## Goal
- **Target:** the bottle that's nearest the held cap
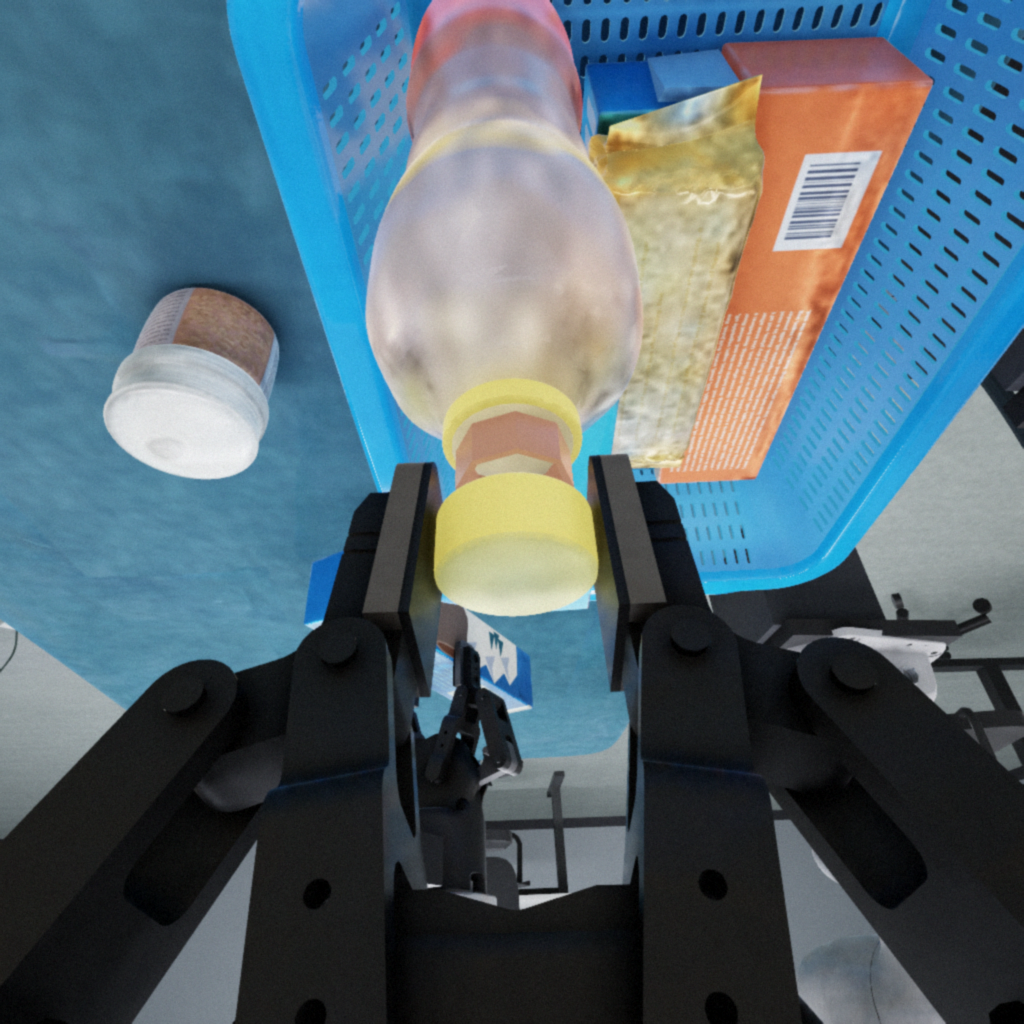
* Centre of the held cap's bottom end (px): (514, 518)
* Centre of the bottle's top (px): (514, 488)
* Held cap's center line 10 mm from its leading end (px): (516, 563)
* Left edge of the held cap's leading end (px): (436, 522)
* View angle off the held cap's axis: 54.5°
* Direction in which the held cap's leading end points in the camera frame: [-0.04, -0.81, 0.59]
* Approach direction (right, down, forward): [-0.04, -0.81, 0.58]
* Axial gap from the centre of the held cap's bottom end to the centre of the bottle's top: 10 mm
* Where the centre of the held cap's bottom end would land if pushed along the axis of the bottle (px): (512, 477)
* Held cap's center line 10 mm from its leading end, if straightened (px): (516, 563)
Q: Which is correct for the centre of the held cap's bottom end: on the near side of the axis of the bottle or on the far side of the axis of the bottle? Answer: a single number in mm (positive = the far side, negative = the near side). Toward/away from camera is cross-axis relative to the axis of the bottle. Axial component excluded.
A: -4
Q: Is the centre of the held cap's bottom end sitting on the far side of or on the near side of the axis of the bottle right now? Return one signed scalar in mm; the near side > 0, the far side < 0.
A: 4
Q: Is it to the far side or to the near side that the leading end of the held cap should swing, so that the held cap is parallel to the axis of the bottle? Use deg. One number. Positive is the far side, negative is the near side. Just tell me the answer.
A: -0.4
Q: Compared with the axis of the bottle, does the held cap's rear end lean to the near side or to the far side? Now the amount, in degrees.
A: 0.4° to the near side
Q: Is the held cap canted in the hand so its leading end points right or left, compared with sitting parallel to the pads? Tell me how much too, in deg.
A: 1.1° left
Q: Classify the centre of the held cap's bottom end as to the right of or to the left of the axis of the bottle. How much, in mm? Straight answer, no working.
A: 0 mm
